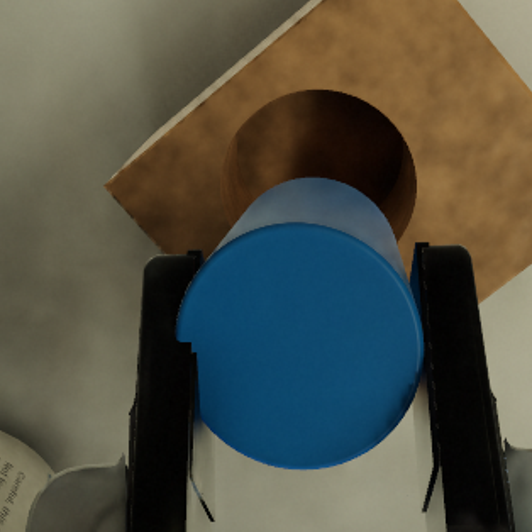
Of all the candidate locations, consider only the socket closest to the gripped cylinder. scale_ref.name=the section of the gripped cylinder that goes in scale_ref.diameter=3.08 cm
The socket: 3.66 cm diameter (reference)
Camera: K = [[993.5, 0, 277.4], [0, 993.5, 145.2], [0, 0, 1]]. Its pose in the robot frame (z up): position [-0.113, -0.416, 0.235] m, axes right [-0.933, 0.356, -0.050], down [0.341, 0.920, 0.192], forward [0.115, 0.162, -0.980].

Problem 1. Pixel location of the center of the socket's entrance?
(318, 186)
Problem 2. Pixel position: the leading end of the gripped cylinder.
(314, 261)
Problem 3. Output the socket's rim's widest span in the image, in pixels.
196 px
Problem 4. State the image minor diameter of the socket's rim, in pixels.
190 px
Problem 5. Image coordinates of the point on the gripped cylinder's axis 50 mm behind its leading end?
(307, 323)
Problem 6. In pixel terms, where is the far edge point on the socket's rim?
(313, 280)
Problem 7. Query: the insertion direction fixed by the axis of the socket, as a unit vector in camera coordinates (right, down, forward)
[0.05, -0.19, 0.98]
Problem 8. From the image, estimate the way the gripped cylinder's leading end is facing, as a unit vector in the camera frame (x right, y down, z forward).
[0.05, -0.05, 1.00]
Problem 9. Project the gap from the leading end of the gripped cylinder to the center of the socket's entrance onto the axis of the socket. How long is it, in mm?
Unclear when looking along the axis: about 0 to 11 mm. A side view would settle it.
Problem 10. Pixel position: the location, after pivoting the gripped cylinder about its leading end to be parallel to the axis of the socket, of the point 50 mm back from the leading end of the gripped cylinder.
(308, 377)
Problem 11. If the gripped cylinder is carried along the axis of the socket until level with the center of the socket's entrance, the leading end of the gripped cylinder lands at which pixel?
(315, 246)
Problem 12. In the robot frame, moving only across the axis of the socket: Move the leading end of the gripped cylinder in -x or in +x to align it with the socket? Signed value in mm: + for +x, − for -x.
-5
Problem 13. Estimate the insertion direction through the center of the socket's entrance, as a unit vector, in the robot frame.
[0.00, 0.00, -1.00]
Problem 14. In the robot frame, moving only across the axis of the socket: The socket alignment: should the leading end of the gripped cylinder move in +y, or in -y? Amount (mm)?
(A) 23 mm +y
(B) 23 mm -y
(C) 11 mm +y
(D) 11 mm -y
D
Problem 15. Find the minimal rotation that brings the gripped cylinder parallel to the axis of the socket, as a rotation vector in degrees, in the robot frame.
[-8, 3, 0]
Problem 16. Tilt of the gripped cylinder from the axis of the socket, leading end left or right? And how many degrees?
right, 1°
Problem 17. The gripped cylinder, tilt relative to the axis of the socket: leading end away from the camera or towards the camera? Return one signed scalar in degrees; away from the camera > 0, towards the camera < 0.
8
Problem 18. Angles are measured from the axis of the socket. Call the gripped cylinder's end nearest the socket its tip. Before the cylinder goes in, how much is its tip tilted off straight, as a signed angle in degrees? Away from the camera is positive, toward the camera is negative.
+8°
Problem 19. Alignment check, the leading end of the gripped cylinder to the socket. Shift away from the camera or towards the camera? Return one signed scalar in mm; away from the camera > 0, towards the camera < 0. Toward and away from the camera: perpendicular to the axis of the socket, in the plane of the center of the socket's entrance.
-12
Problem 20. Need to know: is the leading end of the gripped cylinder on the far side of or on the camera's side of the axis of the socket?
far side
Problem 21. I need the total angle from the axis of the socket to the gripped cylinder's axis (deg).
8°
